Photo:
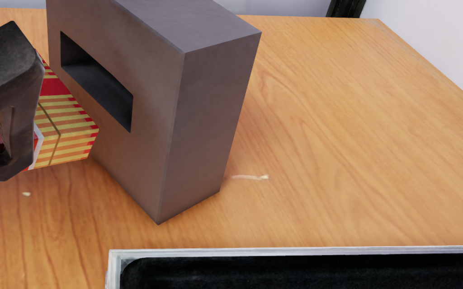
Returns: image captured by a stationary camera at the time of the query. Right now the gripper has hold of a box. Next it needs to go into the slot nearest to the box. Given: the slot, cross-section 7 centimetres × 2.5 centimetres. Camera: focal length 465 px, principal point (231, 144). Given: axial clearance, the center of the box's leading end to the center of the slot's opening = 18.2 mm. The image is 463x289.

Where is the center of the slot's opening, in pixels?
(93, 79)

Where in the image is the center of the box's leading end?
(60, 101)

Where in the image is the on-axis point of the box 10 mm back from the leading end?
(43, 102)

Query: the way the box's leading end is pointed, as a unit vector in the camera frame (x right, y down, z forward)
[0.61, -0.15, 0.78]

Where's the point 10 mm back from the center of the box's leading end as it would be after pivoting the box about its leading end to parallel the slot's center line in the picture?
(42, 106)

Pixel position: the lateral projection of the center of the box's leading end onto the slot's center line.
(61, 87)

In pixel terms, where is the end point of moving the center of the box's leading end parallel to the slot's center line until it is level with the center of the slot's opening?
(92, 91)

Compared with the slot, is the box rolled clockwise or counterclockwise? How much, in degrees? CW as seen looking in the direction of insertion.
Clockwise, 9°

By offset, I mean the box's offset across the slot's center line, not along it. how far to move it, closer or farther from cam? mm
closer, 6.7 mm

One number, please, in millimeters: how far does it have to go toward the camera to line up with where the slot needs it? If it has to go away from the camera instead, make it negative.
+6.7 mm

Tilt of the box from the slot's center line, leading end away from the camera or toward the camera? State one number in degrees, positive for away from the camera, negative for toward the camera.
+11

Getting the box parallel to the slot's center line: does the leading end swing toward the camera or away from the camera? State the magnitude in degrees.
Toward, 11°

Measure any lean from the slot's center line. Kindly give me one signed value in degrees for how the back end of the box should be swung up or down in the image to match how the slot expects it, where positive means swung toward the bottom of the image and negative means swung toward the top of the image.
+10°

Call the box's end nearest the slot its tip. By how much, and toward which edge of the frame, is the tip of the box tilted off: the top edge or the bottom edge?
10° toward the bottom edge
